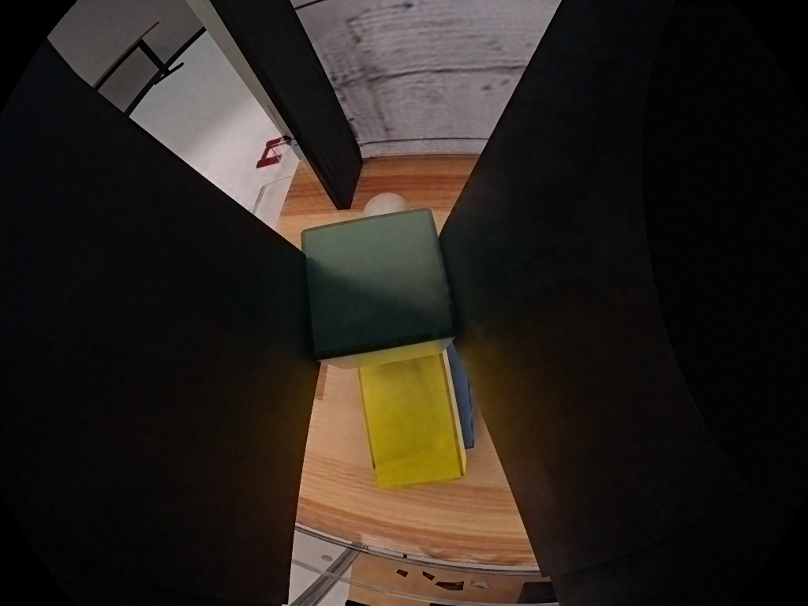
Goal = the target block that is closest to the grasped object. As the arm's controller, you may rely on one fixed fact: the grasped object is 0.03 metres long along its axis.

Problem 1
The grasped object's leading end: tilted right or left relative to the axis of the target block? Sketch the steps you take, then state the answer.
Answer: Leading end at [385, 312]
20 mm back along its center line: [378, 291]
If it were straight, that would be at [361, 290]
The difference has a component of 16.5 px right
At about 4.18 px/mm, that's 16.5 / 4.18 = 3.9 mm
Its rear end leans asin(3.9 / 20) = 11° that way, so its leading end points left
Answer: Left
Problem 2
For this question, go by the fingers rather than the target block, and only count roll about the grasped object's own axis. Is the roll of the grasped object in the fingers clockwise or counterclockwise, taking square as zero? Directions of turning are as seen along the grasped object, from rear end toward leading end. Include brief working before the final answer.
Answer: Across its leading end, its midline runs from [335, 321] to [434, 303]
Square in the fingers, that would run from [335, 319] to [435, 305]
So it's rolled about 2° counterclockwise
Answer: Counterclockwise
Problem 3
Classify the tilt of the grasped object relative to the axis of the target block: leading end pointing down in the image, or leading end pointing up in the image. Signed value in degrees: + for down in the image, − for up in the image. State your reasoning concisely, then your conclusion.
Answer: Leading end at [385, 312]
20 mm back along its center line: [378, 291]
If it were straight, that would be at [361, 290]
The difference has a component of 2.1 px down in the image
At about 4.15 px/mm, that's 2.1 / 4.15 = 0.5 mm
Its rear end leans asin(0.5 / 20) = 1° that way, so its leading end points up in the image
Answer: -1
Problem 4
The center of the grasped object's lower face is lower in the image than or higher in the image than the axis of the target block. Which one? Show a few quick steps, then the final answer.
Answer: Leading end at [385, 312], target block at [404, 396]
Gap along the axis ≈ 14.2 mm
Pushed straight on, it lands at [396, 323]
Its miss has a component of 73.8 px up in the image
Scale that way ≈ 3.06 px/mm
Offset = 73.8 / 3.06 = 24.1 mm
Answer: Higher
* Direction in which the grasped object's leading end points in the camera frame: [0.01, 0.27, 0.96]
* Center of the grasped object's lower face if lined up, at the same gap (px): [393, 397]
